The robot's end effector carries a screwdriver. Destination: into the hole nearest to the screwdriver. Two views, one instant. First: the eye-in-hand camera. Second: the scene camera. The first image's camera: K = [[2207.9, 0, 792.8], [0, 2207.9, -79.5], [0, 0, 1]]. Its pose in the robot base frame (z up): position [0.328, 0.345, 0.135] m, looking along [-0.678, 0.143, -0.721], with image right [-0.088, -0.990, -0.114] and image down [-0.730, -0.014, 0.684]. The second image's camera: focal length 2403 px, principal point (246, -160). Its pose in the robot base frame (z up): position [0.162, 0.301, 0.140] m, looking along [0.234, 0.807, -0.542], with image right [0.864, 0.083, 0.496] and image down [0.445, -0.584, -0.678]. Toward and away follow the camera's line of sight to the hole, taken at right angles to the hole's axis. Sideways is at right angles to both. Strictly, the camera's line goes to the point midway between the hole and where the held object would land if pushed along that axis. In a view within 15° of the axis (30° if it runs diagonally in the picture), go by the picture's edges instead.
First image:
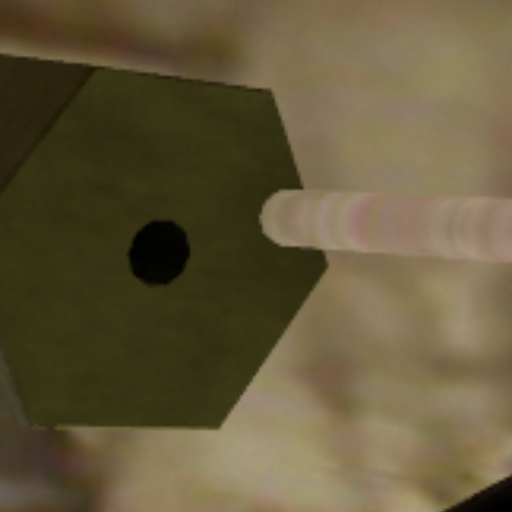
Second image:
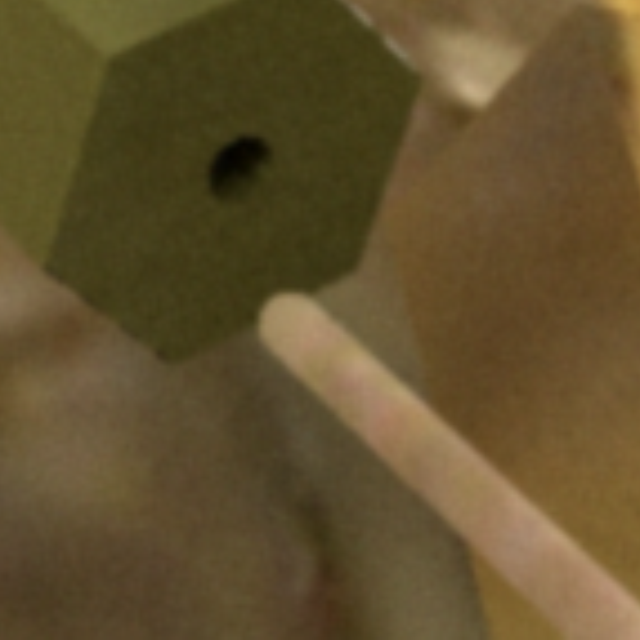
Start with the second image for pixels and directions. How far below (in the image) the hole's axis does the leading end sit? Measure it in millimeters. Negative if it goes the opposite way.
5.0
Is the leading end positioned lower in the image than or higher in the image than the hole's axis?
lower
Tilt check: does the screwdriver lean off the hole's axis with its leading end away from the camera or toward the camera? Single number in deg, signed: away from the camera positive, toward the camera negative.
-4.6
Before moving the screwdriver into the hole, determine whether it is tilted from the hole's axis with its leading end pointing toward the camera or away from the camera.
toward
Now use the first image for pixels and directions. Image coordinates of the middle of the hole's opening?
(159, 252)
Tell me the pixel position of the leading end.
(275, 216)
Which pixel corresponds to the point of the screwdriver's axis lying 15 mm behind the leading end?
(391, 223)
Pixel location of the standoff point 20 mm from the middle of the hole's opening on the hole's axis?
(309, 288)
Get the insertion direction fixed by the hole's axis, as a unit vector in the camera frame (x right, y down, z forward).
[-0.70, -0.01, 0.72]
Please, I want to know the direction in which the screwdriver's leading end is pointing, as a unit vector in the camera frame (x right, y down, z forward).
[-0.68, 0.07, 0.73]
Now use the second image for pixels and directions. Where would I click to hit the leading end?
(273, 307)
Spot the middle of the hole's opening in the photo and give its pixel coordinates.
(240, 169)
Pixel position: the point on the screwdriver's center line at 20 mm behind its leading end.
(478, 502)
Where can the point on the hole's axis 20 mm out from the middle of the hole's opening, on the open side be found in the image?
(421, 327)
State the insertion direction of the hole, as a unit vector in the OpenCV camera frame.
[-0.52, -0.35, 0.78]
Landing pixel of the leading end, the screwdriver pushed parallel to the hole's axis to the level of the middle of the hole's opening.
(202, 240)
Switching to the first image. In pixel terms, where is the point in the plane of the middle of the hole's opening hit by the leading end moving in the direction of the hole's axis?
(212, 204)
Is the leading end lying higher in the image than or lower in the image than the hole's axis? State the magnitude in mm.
higher, 4.2 mm
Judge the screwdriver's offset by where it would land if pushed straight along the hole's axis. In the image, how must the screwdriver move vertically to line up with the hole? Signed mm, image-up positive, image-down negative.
-4.2 mm
